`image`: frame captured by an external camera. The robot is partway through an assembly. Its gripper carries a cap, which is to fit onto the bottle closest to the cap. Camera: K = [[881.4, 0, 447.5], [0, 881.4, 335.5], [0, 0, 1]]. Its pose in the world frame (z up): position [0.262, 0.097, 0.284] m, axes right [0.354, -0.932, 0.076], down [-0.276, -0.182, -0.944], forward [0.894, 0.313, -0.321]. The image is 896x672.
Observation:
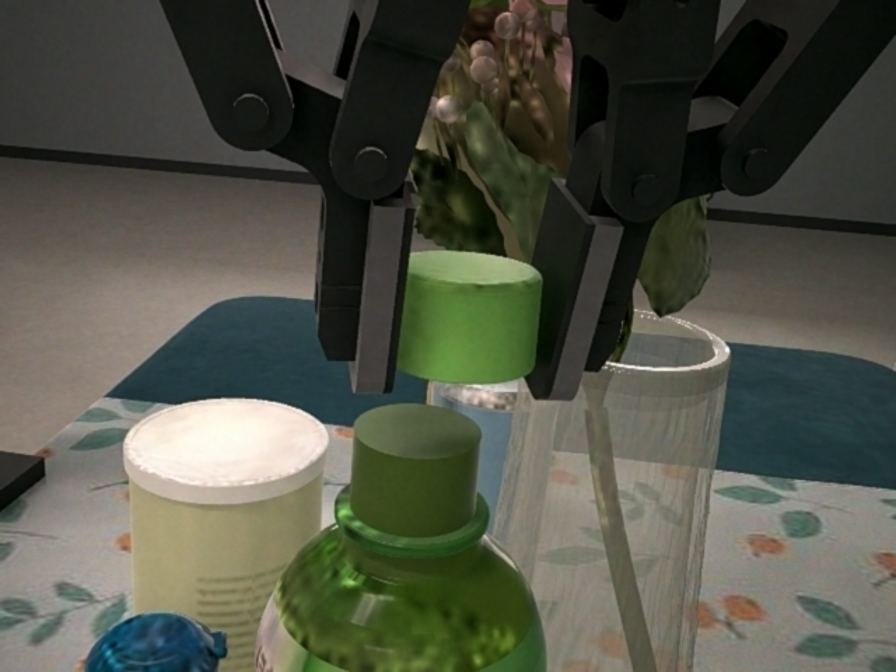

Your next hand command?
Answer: Move the cap 7 mm left and 4 mm to the far side. Then slide it straight on.

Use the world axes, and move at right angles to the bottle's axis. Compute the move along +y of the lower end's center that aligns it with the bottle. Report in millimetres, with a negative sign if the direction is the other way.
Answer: 8

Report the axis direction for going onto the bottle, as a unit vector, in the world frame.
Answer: [0.00, 0.00, -1.00]

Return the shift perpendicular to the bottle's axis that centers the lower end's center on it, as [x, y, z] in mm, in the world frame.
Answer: [1.3, 7.7, 0.0]

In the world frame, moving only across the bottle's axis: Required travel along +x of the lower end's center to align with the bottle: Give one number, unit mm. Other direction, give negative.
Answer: 1

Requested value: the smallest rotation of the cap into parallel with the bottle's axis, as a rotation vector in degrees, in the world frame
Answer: [1, -1, 0]

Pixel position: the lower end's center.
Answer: (458, 357)

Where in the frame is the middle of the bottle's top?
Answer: (418, 429)

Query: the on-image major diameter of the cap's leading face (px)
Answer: 153

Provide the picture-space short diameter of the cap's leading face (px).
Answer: 49

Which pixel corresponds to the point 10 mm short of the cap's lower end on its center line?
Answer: (462, 307)

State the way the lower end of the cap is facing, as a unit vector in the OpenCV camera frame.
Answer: [-0.07, 0.95, 0.30]

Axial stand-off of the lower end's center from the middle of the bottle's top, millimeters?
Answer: 17 mm

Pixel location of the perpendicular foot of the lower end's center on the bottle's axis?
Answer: (423, 348)

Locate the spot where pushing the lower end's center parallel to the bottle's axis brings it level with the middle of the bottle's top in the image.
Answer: (451, 440)

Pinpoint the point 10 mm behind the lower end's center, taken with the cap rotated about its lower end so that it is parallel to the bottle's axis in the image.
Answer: (462, 308)

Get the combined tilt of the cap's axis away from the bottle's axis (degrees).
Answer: 1
